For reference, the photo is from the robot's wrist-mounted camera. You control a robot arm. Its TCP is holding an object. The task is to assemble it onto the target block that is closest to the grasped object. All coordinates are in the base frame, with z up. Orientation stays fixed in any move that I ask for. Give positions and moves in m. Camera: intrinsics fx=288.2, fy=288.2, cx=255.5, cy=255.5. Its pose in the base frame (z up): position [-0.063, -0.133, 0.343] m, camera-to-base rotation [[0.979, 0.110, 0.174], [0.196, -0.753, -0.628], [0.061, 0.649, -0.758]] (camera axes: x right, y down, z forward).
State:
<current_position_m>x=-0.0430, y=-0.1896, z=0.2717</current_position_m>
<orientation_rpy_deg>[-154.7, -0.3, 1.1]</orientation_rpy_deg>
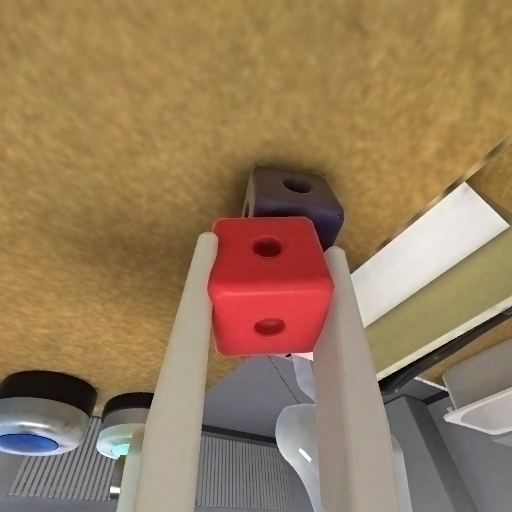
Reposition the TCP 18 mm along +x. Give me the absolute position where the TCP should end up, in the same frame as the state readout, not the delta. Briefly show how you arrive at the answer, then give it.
Now at x=-0.0430, y=-0.1896, z=0.2717
Move by x=0.0180, y=0.0000, z=0.0000
x: -0.0430 + 0.0180 = -0.0250
y: -0.1896 + 0.0000 = -0.1896
z: 0.2717 + 0.0000 = 0.2717
So: x=-0.0250, y=-0.1896, z=0.2717
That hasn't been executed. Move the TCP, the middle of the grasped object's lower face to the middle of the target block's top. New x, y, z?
x=-0.0311, y=-0.1880, z=0.2681
